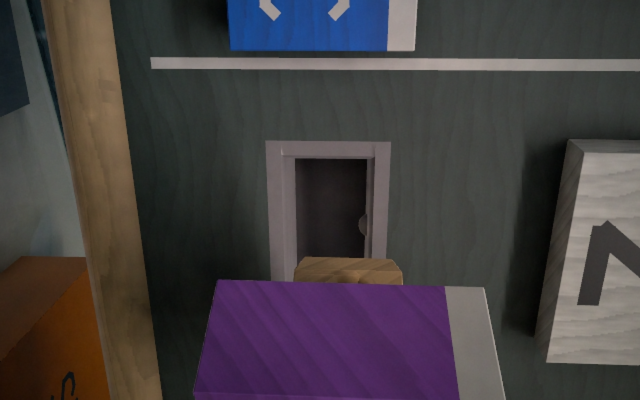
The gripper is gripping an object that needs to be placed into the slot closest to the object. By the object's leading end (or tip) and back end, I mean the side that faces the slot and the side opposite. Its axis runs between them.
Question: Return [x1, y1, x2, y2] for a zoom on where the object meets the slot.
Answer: [180, 40, 540, 400]
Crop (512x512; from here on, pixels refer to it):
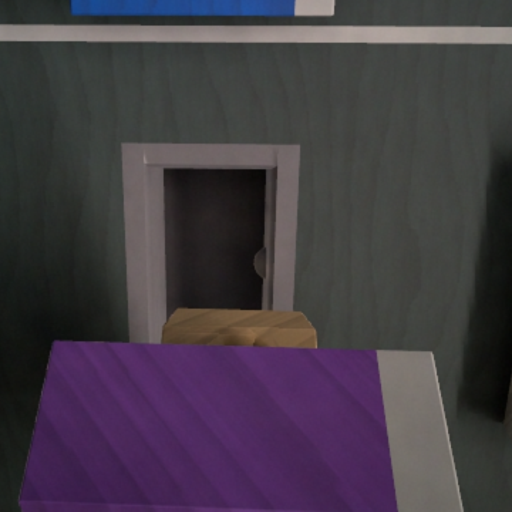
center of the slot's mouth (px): x=210, y=286
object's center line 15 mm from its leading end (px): x=234, y=498
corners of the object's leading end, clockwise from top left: x=172, y=303, x=306, y=307, x=287, y=472, x=181, y=468
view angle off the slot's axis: 27°
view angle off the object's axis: 55°
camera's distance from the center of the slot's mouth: 14.1 cm
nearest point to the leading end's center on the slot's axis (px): x=202, y=380
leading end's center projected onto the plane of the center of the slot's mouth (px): x=237, y=300
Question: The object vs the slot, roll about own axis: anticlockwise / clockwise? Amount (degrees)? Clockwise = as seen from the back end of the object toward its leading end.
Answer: 0°
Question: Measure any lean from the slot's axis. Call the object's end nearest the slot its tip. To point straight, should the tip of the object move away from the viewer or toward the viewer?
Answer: away
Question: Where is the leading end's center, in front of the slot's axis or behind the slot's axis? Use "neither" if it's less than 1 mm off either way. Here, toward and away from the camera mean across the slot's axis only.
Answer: behind
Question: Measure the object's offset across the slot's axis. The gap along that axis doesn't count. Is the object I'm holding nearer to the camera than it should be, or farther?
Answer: It's farther than it should be.
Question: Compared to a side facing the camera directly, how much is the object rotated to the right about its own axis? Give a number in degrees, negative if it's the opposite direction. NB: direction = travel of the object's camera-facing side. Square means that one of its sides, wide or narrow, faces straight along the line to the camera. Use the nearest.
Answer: +1
